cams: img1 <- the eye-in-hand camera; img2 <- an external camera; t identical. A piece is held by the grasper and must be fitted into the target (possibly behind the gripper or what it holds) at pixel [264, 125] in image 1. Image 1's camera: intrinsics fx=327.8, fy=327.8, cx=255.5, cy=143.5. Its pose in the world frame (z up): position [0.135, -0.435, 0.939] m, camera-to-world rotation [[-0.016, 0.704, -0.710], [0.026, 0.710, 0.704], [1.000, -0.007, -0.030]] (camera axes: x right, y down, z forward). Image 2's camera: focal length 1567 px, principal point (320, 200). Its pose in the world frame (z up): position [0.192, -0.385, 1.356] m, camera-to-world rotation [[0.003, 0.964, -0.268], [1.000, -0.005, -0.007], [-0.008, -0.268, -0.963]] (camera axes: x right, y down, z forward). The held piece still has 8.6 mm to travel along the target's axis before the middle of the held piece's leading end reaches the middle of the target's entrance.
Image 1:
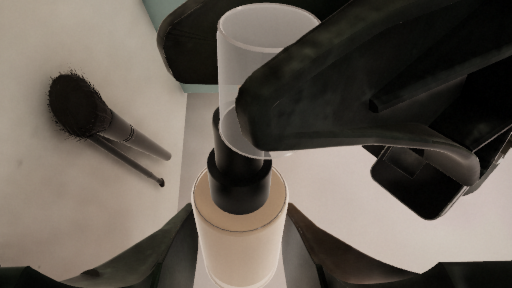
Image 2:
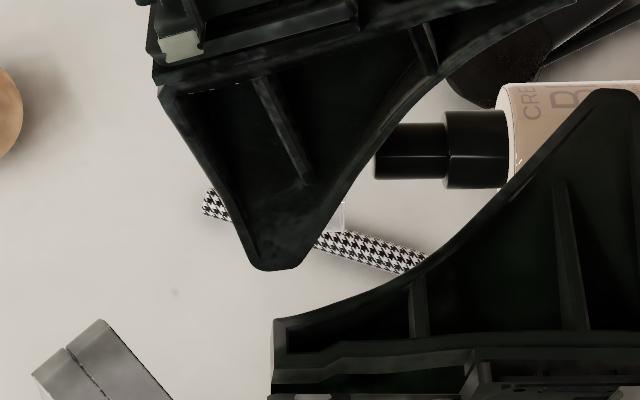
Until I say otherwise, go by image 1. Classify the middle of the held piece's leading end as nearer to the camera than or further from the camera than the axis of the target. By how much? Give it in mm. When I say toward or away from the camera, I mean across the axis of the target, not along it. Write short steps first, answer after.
Image 1: leading end at (238, 115), target at (264, 125)
Image 2: leading end at (371, 152), target at (343, 192)
Let g be the gap along the axis, d the offset away from image 1's camera, and s the offset to the right in image 1
s ≈ -7.1 mm
In image 1 it looks -2.7 mm out along the axis: 0.75 g - 0.66 d - 0.04 s = -2.7
In image 2 it looks -11.5 mm across the axis (down is positive): -0.96 d - 0.29 s = -11.5
Solving: g = 8.5 mm, d = 14.1 mm
Final answer: 14.1 mm further
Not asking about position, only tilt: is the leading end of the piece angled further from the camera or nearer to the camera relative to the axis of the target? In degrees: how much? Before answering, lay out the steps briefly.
Leading end at (238, 115)
50 mm back along its center line: (240, 207)
If it were straight, that would be at (240, 211)
The difference has a component of 3.8 px further from the camera
At about 2.09 px/mm, that's 3.8 / 2.09 = 1.8 mm
Its tail end leans asin(1.8 / 50) = 2° that way, so its leading end points nearer to the camera
Final answer: 2 deg nearer
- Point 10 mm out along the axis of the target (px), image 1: (263, 153)
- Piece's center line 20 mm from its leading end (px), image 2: (441, 150)
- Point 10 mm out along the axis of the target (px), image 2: (379, 192)
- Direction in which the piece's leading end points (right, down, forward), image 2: [-1.00, 0.03, -0.05]
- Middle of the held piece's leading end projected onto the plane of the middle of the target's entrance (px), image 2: (341, 151)
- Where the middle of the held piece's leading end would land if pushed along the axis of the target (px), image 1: (238, 91)
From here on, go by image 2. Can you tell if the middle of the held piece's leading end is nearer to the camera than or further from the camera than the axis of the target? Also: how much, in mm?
11.1 mm further
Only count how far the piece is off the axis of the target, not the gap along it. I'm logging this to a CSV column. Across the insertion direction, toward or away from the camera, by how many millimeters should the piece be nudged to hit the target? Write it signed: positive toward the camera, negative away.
11.1
